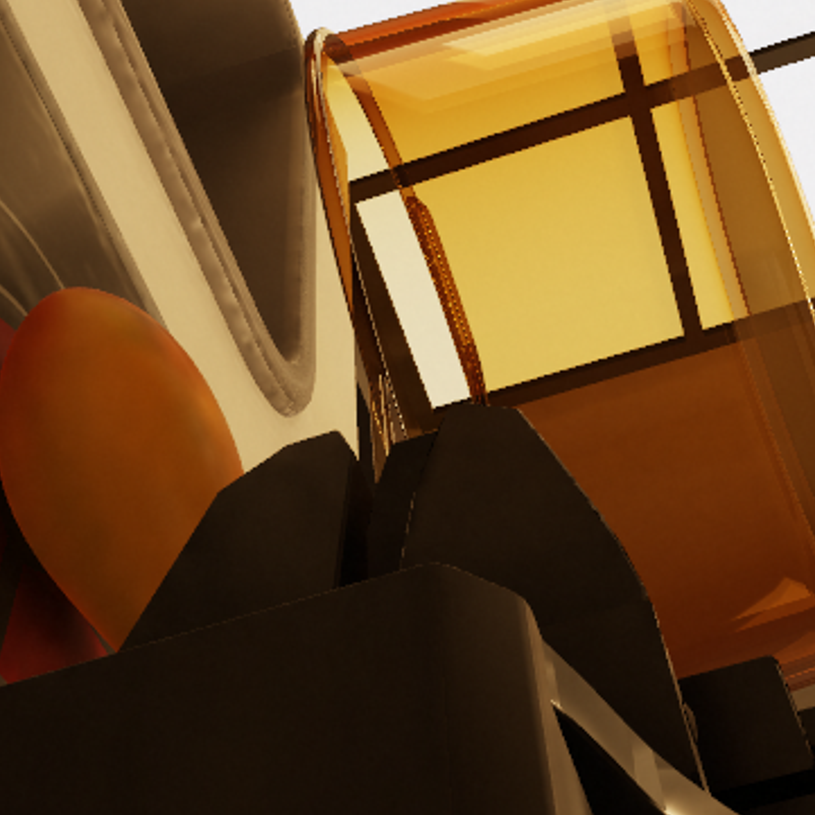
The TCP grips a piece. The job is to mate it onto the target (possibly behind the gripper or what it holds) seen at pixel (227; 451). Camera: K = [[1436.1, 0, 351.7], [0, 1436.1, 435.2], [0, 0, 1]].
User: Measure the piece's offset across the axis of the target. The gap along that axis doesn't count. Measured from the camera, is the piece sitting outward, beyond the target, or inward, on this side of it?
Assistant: Inward

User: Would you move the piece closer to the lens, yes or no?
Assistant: No

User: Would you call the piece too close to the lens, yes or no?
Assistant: Yes

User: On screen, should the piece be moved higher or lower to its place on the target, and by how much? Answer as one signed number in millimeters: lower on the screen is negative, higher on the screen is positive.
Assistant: +2 mm

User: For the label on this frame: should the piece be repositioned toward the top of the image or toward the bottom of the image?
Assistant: Top

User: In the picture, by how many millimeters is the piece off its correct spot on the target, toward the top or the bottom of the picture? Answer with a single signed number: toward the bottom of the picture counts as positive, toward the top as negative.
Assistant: +2 mm
